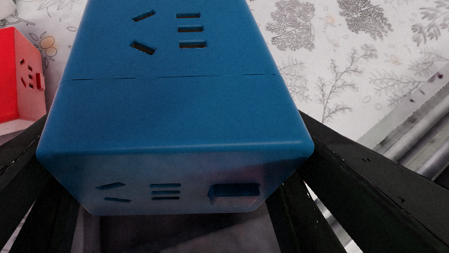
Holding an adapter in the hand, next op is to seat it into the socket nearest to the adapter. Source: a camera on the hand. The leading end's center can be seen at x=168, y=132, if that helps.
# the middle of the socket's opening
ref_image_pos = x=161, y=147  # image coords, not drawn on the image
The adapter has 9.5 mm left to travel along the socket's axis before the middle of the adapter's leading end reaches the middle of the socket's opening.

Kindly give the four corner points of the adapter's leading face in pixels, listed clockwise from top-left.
x=114, y=79, x=218, y=76, x=250, y=213, x=94, y=216
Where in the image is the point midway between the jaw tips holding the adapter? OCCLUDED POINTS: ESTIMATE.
x=168, y=100
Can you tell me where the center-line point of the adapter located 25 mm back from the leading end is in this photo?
x=168, y=103
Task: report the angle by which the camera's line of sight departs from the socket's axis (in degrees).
30.0
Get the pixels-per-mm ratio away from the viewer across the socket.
2.1
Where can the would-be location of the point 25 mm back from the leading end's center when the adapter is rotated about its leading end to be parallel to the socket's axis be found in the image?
x=168, y=94
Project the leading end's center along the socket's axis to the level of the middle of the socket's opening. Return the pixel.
x=168, y=144
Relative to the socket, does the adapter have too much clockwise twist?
Yes.
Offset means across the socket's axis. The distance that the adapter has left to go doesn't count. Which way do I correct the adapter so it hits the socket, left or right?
left
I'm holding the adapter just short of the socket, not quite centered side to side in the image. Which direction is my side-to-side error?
Rightward.
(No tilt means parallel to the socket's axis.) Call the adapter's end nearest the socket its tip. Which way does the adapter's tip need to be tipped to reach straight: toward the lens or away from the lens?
Toward the lens, by 9.2°.
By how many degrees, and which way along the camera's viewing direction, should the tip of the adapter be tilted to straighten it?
9.2° toward the camera
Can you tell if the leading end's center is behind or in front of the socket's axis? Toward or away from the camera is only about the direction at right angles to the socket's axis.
behind
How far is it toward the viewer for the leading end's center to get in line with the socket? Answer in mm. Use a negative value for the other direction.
1.2
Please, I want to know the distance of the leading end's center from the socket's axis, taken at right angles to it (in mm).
3.7
